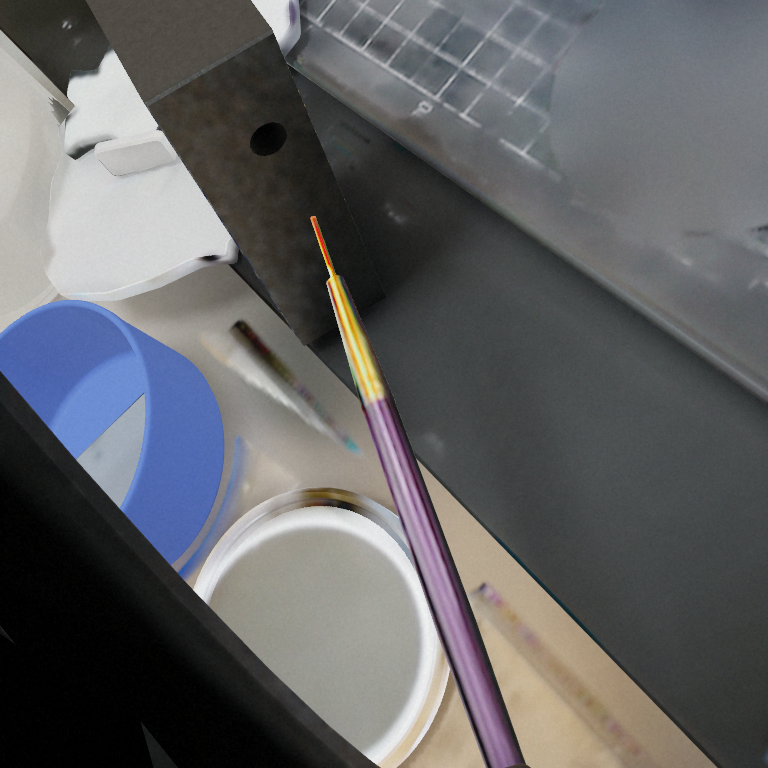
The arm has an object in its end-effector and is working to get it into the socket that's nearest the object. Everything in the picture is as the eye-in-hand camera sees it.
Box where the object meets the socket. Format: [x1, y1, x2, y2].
[190, 120, 470, 400]
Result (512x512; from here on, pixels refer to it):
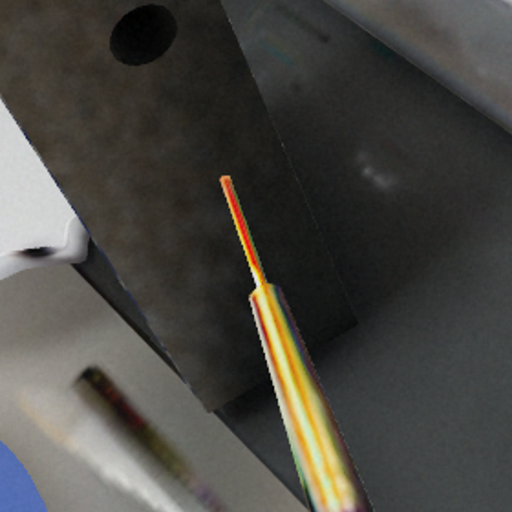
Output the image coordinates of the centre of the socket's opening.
[143, 35]
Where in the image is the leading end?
[224, 178]
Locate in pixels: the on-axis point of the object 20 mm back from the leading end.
[286, 354]
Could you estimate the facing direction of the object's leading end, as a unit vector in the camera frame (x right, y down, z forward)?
[-0.32, -0.89, 0.34]
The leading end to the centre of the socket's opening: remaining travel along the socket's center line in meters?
0.0138 m
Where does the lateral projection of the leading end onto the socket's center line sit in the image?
[202, 125]
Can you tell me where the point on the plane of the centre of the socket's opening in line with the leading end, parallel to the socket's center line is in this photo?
[167, 90]
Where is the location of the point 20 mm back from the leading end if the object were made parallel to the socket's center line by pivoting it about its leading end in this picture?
[317, 320]
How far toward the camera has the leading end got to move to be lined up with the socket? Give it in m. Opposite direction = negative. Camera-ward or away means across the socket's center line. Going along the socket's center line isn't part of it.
0.0079
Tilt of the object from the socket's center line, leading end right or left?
right
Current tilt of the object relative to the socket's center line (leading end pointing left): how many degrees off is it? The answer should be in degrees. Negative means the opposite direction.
-12
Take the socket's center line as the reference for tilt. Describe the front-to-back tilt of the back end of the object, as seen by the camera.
Leaning away from the camera
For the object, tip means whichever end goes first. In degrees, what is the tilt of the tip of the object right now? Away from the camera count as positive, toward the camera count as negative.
-8°
